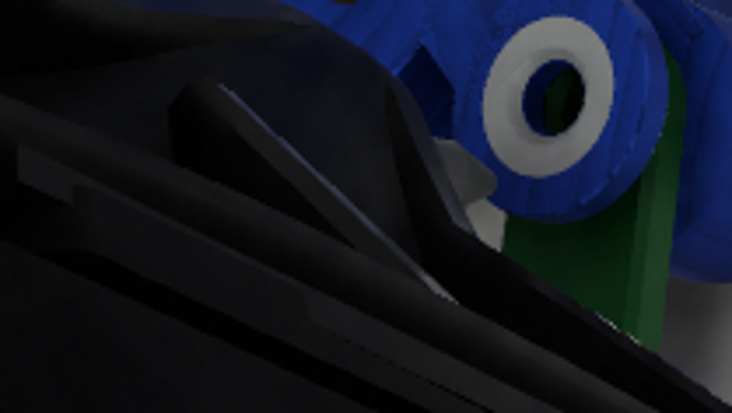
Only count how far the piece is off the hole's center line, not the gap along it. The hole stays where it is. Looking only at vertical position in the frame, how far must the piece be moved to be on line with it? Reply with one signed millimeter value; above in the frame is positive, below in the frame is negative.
+10 mm

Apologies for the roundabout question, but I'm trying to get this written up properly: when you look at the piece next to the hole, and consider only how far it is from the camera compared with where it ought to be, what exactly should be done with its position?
Move it farther from the camera

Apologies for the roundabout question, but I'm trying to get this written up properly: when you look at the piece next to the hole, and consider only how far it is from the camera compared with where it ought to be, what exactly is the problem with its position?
It's too close to the camera
